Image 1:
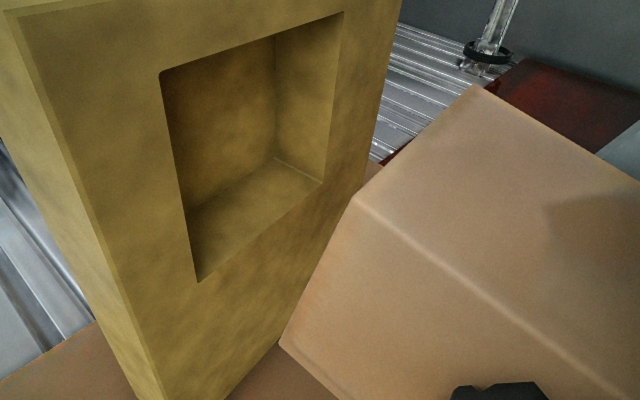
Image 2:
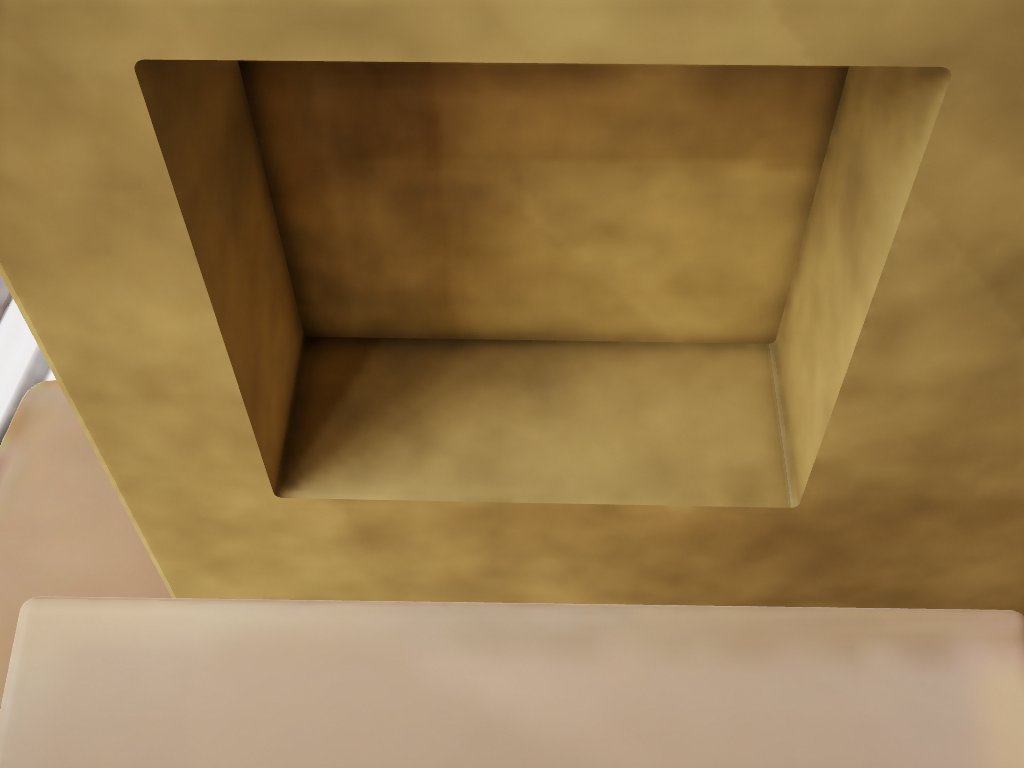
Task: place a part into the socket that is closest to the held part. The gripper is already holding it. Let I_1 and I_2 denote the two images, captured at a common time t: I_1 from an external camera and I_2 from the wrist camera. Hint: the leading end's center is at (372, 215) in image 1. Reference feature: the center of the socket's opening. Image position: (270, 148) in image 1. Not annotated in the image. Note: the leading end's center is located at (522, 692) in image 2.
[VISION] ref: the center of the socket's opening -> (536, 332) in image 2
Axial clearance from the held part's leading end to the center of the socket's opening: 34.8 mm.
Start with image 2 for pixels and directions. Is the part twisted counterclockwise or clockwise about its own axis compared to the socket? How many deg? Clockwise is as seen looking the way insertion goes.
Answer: 0 degrees
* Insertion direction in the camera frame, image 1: [-0.81, -0.44, 0.39]
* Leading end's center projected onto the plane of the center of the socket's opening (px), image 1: (269, 160)
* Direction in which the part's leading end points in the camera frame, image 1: [-0.77, -0.59, 0.23]
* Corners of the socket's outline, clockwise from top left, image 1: (157, 72), (344, 10), (322, 183), (197, 284)

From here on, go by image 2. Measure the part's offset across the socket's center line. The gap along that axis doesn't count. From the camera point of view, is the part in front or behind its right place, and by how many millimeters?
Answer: Behind, 3.9 mm

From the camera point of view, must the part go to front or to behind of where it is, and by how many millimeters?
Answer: To front, 3.9 mm

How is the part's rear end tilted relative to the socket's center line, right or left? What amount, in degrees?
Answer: 1 degree right
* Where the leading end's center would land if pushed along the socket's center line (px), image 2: (530, 357)

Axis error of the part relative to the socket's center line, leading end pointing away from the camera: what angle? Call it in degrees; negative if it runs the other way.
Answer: -12

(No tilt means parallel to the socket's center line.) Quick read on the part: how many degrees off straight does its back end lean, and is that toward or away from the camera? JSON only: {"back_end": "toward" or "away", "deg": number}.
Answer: {"back_end": "away", "deg": 12}
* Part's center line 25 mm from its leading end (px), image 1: (457, 278)
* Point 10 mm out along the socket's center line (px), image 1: (298, 162)
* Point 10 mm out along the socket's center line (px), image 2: (534, 416)
